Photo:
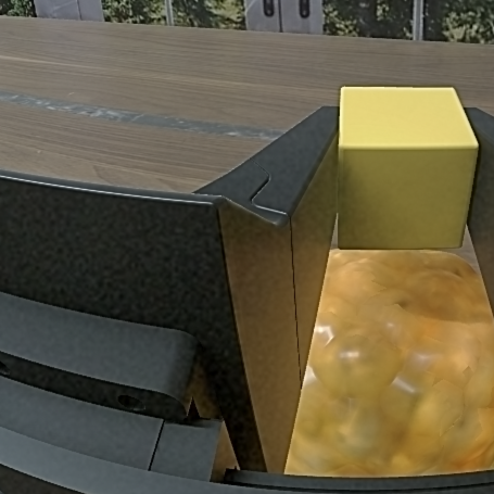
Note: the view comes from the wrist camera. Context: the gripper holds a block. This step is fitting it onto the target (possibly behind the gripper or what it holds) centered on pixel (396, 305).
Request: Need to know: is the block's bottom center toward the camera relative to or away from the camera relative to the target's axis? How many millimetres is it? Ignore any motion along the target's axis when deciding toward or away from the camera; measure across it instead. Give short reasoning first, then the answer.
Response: Bottom at (396, 213), target at (396, 305)
Gap along the axis ≈ 22.2 mm
Pushed straight on, it lands at (390, 285)
Its miss has a component of 20.0 px away from the camera
Scale that way ≈ 2.98 px/mm
Offset = 20.0 / 2.98 = 6.7 mm
So: 6.7 mm away

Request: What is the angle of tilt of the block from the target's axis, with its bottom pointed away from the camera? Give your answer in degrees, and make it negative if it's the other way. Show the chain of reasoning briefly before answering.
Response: If it were straight, the block would be seen about 53° from end-on
It's seen about 52° from end-on
Its back end leans 53 - 52 = 1° toward the camera, so its bottom points away from the camera
So: 1

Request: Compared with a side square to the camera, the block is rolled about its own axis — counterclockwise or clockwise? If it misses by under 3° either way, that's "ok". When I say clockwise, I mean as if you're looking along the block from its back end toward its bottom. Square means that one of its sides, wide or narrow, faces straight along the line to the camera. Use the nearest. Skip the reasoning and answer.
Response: Counterclockwise

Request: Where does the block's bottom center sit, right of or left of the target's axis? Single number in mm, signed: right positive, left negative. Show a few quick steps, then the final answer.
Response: Bottom at (396, 213), target at (396, 305)
Gap along the axis ≈ 22.2 mm
Pushed straight on, it lands at (390, 285)
Its miss has a component of 6.8 px left
Scale that way ≈ 4.31 px/mm
Offset = 6.8 / 4.31 = 1.6 mm
So: -1.6
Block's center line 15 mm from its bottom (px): (400, 155)
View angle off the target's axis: 43°
